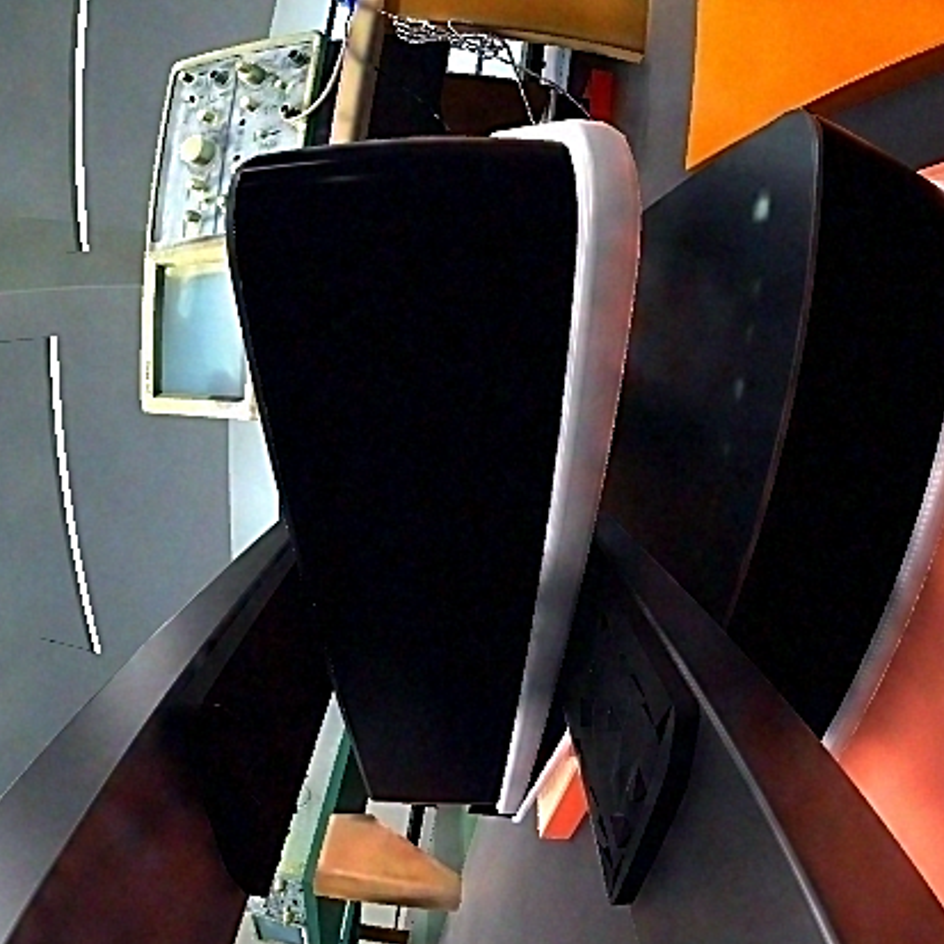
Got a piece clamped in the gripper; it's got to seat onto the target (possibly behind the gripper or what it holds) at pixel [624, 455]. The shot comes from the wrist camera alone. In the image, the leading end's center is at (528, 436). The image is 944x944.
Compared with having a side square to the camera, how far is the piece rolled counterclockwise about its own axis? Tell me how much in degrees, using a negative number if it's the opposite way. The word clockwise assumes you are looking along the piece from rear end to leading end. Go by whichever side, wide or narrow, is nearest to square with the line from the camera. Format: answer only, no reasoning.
-31

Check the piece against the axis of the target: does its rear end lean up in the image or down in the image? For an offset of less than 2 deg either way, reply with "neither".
down

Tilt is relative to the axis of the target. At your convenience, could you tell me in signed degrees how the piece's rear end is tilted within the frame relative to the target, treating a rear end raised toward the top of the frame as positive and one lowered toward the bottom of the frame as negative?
-8°

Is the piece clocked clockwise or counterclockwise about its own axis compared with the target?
clockwise

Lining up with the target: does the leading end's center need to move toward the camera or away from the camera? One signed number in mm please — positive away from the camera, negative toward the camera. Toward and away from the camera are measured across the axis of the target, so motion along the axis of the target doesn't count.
-0.4

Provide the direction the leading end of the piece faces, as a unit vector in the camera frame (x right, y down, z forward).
[1.00, 0.00, -0.04]

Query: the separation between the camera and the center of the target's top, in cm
11.1 cm

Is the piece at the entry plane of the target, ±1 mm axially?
no

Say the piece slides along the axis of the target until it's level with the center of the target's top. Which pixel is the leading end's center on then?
(624, 454)
